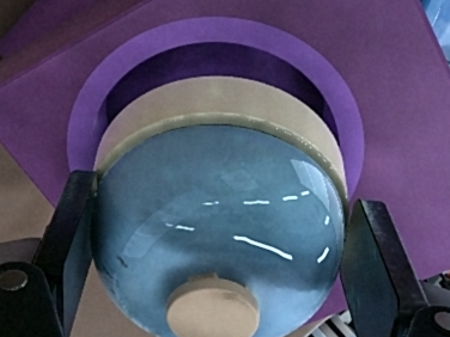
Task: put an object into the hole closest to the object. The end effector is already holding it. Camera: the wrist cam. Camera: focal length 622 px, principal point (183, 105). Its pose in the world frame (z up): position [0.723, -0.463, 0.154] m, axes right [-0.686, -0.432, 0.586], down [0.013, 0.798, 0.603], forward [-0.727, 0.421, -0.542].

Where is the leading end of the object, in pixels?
(217, 181)

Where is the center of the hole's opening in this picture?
(213, 158)

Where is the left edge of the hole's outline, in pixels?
(91, 157)

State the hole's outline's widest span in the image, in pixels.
248

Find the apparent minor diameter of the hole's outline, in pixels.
213

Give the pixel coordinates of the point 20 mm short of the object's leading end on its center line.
(215, 234)

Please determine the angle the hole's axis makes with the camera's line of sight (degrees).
31

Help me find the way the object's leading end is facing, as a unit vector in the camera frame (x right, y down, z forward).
[0.07, -0.55, 0.83]

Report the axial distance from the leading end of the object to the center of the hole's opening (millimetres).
4.9

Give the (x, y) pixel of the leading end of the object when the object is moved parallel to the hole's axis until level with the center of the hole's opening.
(217, 171)

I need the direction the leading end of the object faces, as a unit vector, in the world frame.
[-0.66, -0.12, -0.74]

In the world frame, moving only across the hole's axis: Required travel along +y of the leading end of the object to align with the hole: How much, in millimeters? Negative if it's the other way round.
-3.4

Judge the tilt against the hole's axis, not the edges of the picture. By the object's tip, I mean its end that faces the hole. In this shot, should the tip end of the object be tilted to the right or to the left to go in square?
It should be tilted to the left.

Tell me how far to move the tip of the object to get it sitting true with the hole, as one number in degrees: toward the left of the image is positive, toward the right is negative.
2°

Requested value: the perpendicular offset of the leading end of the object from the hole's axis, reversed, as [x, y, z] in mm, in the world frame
[2.1, -3.4, -2.0]

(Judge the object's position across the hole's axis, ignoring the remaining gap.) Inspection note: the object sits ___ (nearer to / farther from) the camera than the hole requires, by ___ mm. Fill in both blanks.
Farther from, 4.4 mm

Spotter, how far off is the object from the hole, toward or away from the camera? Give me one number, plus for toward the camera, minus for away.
-4.4 mm

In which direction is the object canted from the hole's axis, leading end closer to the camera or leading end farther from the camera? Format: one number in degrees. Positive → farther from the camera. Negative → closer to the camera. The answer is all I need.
-7
